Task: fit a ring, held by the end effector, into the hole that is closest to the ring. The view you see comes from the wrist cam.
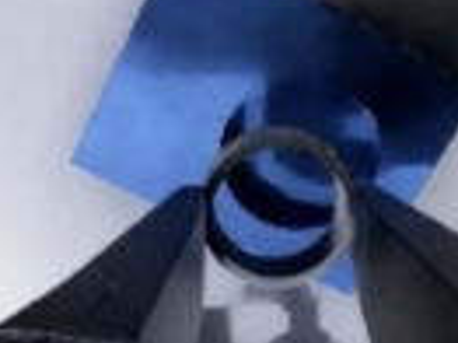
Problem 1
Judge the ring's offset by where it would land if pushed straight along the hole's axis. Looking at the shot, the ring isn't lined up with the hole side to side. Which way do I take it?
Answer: Right
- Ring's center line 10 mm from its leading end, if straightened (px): [278, 220]
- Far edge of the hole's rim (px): [313, 228]
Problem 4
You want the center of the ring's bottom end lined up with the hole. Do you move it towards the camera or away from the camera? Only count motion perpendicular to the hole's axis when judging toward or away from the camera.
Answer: Towards
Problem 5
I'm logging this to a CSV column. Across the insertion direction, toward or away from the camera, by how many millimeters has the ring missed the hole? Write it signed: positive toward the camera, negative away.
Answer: -4.5
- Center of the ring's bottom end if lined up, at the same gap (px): [304, 169]
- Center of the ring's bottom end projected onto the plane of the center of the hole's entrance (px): [273, 183]
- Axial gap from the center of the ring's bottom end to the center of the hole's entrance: 0.78 cm
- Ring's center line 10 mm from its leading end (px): [280, 214]
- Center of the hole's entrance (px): [300, 156]
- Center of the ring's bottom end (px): [275, 198]
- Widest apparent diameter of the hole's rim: 161 px
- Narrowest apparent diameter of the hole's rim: 152 px
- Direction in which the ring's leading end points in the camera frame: [-0.02, -0.20, 0.98]
